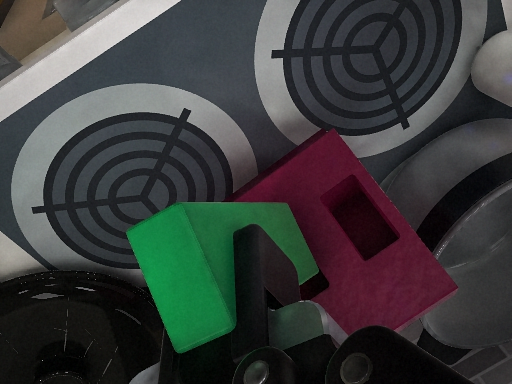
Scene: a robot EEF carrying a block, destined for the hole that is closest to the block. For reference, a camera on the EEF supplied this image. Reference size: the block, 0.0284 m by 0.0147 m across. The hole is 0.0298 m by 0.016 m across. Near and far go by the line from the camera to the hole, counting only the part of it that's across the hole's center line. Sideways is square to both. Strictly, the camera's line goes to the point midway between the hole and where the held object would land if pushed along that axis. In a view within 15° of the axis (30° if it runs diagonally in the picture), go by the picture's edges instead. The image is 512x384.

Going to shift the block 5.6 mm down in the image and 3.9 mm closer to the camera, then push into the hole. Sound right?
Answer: Not yet. Swing the block's rear end 11.5° up in the image and 7.1° farther from the camera, pivoting on its leading end. Twist it 10.6° counterclockwise, as seen from its rear end. Then make that move, and push it straight in.
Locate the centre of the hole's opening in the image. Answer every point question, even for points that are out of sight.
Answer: (291, 264)
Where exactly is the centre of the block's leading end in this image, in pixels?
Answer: (286, 244)
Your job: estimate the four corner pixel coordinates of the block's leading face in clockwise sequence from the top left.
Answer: (253, 218), (287, 201), (321, 271), (285, 287)
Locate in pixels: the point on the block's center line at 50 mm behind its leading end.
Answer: (241, 258)
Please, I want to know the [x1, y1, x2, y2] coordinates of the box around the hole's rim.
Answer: [253, 219, 331, 310]
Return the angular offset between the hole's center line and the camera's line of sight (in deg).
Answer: 16.5°
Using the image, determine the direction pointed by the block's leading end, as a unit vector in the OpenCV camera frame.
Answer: [0.31, 0.02, 0.95]
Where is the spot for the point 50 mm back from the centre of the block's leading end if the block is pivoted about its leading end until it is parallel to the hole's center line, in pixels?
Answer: (239, 216)
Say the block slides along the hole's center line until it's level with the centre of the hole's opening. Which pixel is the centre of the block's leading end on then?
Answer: (289, 245)
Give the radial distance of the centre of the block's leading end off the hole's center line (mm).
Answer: 6.9 mm
